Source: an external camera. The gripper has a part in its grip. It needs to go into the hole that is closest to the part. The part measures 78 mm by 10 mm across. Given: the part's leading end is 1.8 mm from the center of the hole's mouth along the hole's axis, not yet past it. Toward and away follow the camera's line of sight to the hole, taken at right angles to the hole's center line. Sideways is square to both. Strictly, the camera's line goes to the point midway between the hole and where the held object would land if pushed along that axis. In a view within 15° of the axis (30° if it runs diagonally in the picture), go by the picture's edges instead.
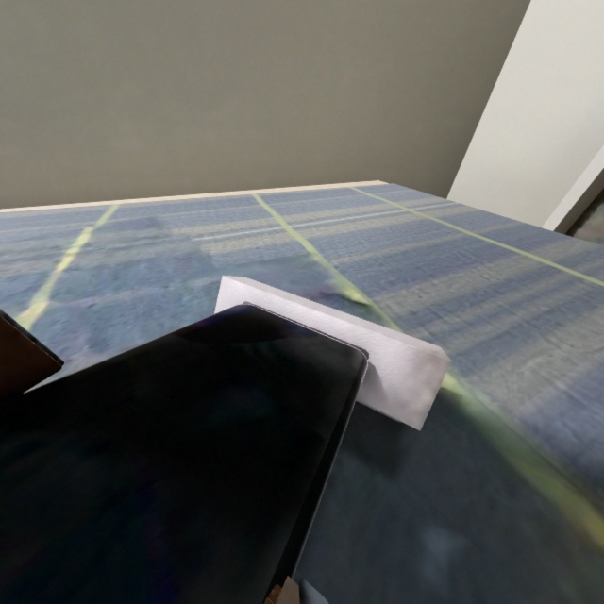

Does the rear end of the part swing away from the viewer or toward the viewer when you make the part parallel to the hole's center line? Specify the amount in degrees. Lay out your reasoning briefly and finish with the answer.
Leading end at [299, 330]
50 mm back along its center line: [231, 388]
If it were straight, that would be at [237, 358]
The difference has a component of 20.4 px away from the viewer
At about 2.26 px/mm, that's 20.4 / 2.26 = 9.0 mm
Its rear end leans asin(9.0 / 50) = 10° that way, so its leading end points toward the viewer
Final answer: 10° toward
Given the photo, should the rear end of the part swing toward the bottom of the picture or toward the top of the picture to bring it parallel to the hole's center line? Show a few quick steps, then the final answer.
Leading end at [299, 330]
50 mm back along its center line: [231, 388]
If it were straight, that would be at [237, 358]
The difference has a component of 25.3 px toward the bottom of the picture
At about 3.01 px/mm, that's 25.3 / 3.01 = 8.4 mm
Its rear end leans asin(8.4 / 50) = 10° that way, so its leading end points toward the top of the picture
Final answer: up
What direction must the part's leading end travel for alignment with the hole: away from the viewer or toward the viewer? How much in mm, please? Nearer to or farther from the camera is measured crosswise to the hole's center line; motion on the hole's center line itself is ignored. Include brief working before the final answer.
Leading end at [299, 330], hole at [296, 332]
Gap along the axis ≈ 1.8 mm
Pushed straight in, it lands at [300, 329]
Its miss has a component of 5.1 px toward the viewer
Scale that way ≈ 1.61 px/mm
Offset = 5.1 / 1.61 = 3.2 mm
Final answer: 3.2 mm away
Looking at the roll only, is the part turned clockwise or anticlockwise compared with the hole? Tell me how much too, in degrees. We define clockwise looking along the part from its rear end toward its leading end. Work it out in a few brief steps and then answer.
Across its leading end, its midline runs from [249, 308] to [361, 357]
Matched to the hole, that would run from [249, 308] to [361, 356]
So it's rolled about 0°
Final answer: 0°
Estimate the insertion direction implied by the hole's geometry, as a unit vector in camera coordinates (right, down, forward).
[0.39, -0.06, 0.92]
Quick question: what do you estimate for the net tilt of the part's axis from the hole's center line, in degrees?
14
